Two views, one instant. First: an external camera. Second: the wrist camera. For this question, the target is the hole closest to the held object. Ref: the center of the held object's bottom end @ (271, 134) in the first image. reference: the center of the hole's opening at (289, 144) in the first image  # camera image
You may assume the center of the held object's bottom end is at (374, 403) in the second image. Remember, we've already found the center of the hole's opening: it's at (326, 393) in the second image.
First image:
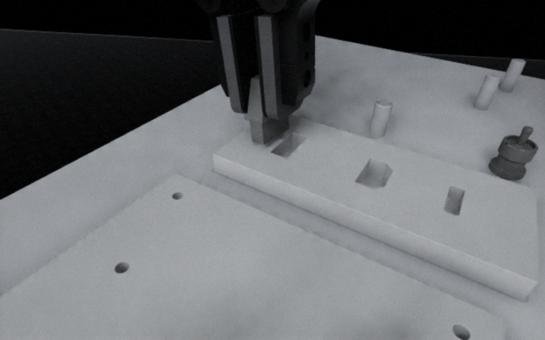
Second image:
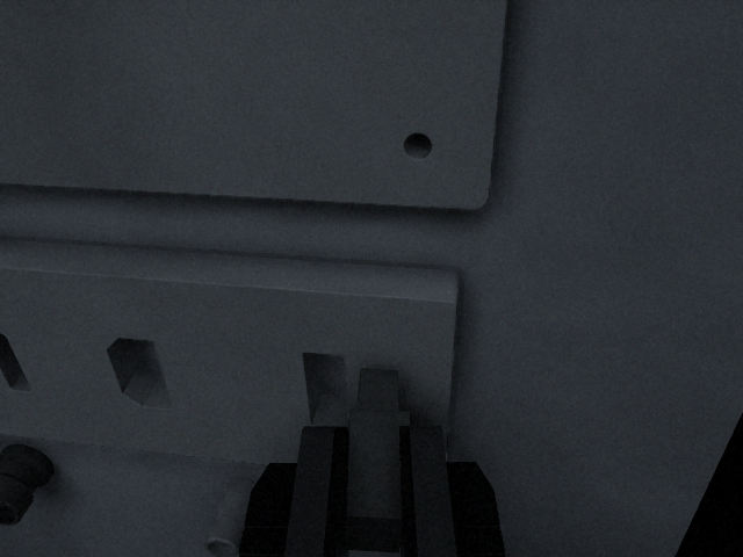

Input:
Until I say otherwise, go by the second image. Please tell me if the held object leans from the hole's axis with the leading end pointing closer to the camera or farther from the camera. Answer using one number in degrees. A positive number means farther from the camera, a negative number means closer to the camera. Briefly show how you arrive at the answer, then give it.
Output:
Leading end at (374, 403)
20 mm back along its center line: (373, 502)
If it were straight, that would be at (355, 498)
The difference has a component of 0.0 px closer to the camera
At about 3.73 px/mm, that's 0.0 / 3.73 = 0.0 mm
Its back end leans asin(0.0 / 20) = 0° that way
Answer: 0
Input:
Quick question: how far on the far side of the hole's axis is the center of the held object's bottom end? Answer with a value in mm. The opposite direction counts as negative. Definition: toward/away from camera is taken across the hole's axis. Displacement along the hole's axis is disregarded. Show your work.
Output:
The second image: leading end at (374, 403), hole at (326, 393)
The first image: leading end at (271, 134), hole at (289, 144)
Let g be the gap along the axis, d the offset away from the second image's camera, and s the offset to the right in the second image
s ≈ 9.0 mm
In the second image it looks -0.5 mm out along the axis: 0.75 g + 0.66 d - 0.03 s = -0.5
In the first image it looks -8.4 mm across the axis (right is positive): 0.62 d - 0.78 s = -8.4
Solving: g = 1.7 mm, d = -2.2 mm
Answer: -2.2
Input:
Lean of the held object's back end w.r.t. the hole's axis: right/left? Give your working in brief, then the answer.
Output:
Leading end at (374, 403)
20 mm back along its center line: (373, 502)
If it were straight, that would be at (355, 498)
The difference has a component of 18.4 px right
At about 6.38 px/mm, that's 18.4 / 6.38 = 2.9 mm
Its back end leans asin(2.9 / 20) = 8° that way, so its leading end points left
Answer: right
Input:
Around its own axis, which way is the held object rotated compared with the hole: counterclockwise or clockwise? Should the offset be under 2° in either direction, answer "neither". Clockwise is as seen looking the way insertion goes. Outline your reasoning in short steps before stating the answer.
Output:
Across its leading end, its midline runs from (356, 402) to (392, 405)
Matched to the hole, that would run from (356, 404) to (392, 403)
So it's rolled about 7° clockwise
Answer: clockwise
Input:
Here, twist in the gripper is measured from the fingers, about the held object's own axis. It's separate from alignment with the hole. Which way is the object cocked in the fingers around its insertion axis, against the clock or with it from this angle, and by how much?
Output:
With the clock, 6°
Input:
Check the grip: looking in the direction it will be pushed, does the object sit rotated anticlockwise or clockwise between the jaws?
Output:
It sits rotated clockwise between the jaws.
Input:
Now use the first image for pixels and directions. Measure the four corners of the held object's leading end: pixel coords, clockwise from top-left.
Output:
(251, 141), (277, 125), (289, 128), (263, 144)
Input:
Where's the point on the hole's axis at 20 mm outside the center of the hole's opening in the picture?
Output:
(293, 100)
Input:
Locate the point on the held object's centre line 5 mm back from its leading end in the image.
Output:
(270, 124)
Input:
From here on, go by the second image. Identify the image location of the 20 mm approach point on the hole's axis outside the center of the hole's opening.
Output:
(300, 484)
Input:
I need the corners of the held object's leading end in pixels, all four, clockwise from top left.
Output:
(360, 367), (398, 370), (387, 436), (353, 434)
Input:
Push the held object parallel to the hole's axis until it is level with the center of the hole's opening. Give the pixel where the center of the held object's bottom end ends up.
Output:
(376, 397)
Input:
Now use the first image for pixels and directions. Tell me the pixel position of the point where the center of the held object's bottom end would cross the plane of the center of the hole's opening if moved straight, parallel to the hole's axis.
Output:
(271, 137)
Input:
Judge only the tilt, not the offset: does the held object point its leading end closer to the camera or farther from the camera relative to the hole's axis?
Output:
closer
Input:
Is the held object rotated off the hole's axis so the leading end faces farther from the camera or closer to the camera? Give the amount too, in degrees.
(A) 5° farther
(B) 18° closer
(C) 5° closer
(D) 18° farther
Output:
C
